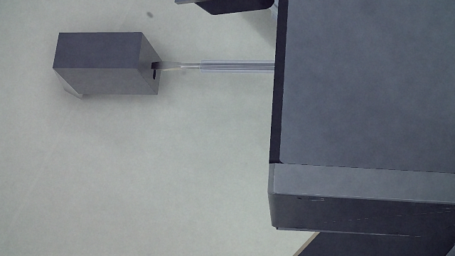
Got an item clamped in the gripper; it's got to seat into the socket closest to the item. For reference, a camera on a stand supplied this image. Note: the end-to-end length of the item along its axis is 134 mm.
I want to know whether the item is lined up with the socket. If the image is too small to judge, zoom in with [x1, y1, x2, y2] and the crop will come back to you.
[120, 0, 220, 100]
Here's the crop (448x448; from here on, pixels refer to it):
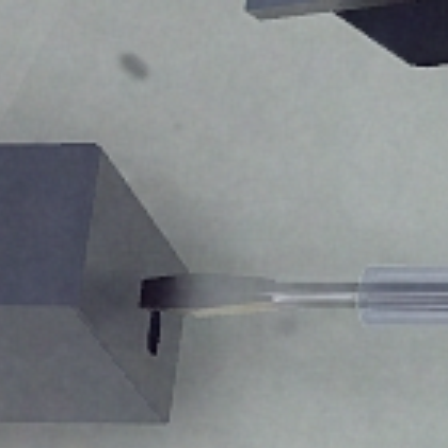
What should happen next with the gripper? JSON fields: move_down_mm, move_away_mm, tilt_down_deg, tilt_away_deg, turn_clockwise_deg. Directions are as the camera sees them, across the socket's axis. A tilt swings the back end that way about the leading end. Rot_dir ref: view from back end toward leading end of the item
{"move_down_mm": 3.8, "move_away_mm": 6.1, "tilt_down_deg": 0, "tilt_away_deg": -2, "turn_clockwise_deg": 0}
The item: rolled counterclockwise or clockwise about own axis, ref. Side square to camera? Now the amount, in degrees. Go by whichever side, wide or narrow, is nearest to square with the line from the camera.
Hard to tell from this view: somewhere between 37° clockwise and 1° clockwise. A closer look or another angle would help.
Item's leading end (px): (141, 293)
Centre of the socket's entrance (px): (154, 331)
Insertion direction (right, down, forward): [-0.97, -0.02, 0.24]
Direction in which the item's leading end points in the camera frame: [-0.98, -0.02, 0.20]
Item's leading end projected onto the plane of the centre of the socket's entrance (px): (134, 293)
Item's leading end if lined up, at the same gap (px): (160, 331)
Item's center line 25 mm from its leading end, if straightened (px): (382, 295)
